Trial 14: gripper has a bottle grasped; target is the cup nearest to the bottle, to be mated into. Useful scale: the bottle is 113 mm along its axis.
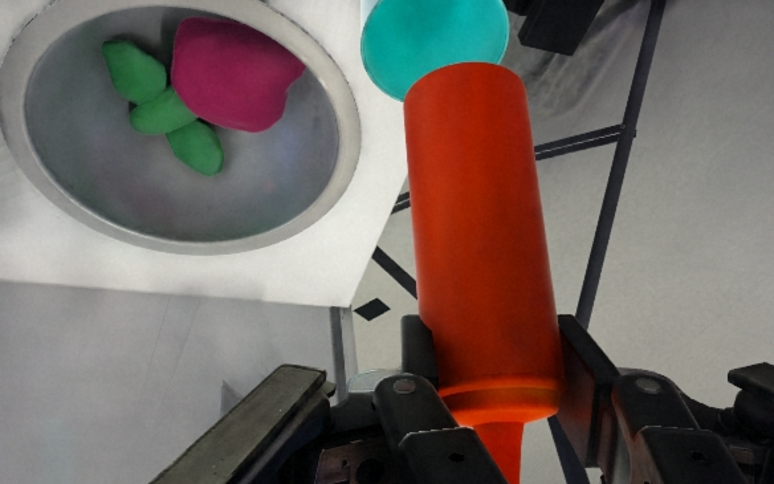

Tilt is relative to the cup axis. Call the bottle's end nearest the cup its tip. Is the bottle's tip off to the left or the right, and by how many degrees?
The right, 9°
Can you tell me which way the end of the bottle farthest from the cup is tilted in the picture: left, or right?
Left
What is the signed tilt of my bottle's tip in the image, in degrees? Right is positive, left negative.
9°
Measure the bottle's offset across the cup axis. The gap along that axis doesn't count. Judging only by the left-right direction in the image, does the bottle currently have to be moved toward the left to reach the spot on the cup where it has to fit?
Yes
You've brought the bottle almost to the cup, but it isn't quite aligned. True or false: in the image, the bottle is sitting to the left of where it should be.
False
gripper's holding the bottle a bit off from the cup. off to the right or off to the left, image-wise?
to the right
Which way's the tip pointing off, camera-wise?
Toward the camera.
